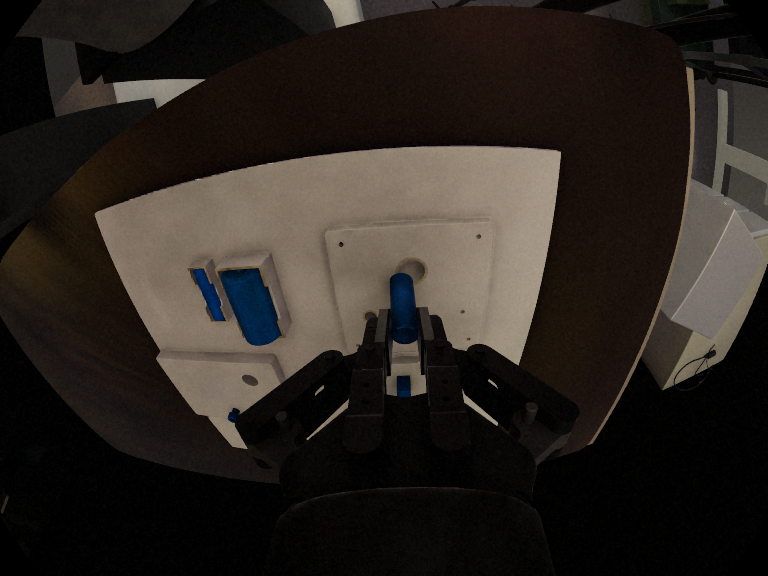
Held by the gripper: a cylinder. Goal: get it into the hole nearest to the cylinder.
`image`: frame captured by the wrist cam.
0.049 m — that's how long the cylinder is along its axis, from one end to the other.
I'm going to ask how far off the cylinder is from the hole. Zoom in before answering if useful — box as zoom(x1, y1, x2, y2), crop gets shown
zoom(340, 250, 450, 360)
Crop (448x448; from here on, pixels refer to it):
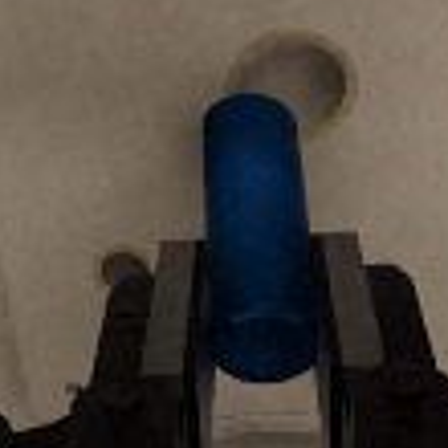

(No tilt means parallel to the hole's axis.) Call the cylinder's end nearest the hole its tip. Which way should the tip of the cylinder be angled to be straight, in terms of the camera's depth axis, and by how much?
Away from the camera, 7°

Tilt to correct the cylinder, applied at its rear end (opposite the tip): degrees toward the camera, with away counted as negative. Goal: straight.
7°

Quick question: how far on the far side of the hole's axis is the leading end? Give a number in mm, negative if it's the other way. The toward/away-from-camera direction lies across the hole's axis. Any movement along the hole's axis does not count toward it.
5.2

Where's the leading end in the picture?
(249, 126)

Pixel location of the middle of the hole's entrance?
(291, 87)

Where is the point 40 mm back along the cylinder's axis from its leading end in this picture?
(262, 304)

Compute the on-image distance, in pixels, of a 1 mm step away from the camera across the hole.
5.2

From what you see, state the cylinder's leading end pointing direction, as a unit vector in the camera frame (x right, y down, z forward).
[-0.01, -0.66, 0.76]

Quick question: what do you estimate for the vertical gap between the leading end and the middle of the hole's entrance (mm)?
2.7 mm

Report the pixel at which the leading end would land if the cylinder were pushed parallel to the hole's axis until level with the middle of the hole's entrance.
(249, 117)

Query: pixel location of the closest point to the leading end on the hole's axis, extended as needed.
(292, 96)
